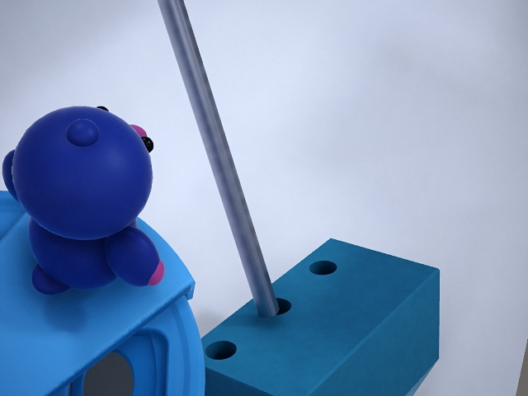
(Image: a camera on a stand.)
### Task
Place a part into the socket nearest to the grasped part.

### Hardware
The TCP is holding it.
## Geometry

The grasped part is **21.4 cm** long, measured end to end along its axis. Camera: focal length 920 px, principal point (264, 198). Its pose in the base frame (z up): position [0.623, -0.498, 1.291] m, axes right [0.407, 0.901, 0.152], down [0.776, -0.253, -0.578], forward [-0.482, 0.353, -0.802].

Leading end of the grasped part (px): (269, 312)
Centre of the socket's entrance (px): (275, 306)
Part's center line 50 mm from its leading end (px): (223, 149)
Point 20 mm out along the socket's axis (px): (270, 245)
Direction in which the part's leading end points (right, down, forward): [0.23, 0.88, 0.42]
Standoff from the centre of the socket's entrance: 3 mm
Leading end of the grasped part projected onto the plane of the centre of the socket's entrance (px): (269, 321)

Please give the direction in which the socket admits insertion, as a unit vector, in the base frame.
[0.51, 0.00, -0.86]

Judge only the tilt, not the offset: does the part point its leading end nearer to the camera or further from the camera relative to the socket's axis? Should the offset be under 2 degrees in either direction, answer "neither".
neither

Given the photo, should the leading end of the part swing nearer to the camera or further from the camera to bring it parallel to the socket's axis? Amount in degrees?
Further, 1 degree

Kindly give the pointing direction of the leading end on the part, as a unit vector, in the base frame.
[0.57, 0.13, -0.81]

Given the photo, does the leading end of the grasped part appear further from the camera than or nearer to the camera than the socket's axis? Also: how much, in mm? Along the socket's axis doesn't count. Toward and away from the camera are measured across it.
Nearer, 8 mm

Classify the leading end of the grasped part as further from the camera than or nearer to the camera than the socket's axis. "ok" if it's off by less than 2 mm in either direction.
Nearer

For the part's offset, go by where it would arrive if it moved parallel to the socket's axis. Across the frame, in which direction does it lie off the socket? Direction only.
left

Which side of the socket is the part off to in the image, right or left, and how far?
Left, 2 mm

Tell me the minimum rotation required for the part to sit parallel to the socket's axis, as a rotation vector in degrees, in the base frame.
[-7, 5, -4]

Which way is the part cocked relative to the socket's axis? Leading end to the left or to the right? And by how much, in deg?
Right, 9 degrees
